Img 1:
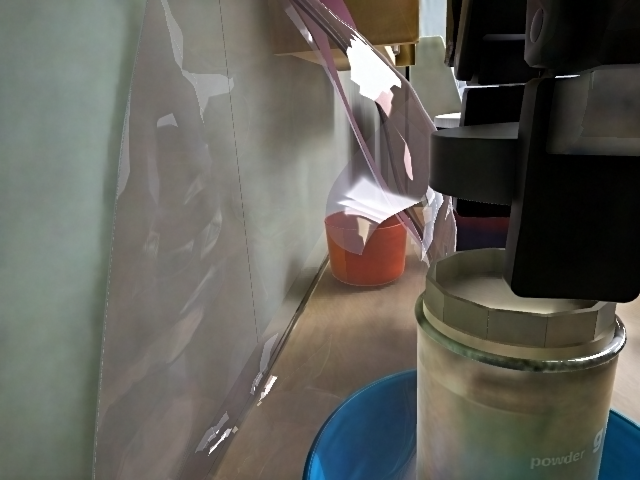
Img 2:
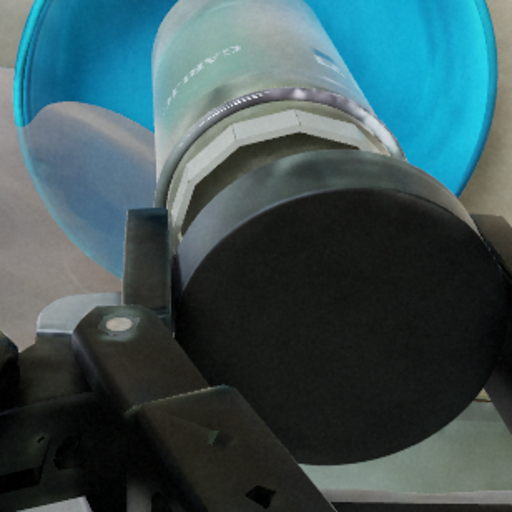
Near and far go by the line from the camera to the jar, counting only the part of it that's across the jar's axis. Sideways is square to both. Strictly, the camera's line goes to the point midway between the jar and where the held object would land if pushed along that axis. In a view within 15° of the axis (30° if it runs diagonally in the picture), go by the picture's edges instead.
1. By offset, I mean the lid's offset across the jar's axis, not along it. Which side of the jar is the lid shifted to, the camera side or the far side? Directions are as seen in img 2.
The camera side, 3 mm.

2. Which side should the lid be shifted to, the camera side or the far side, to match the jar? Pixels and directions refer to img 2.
The far side, 3 mm.

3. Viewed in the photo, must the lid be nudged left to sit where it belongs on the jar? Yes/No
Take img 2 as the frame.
Yes

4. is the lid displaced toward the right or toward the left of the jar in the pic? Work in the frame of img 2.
toward the right
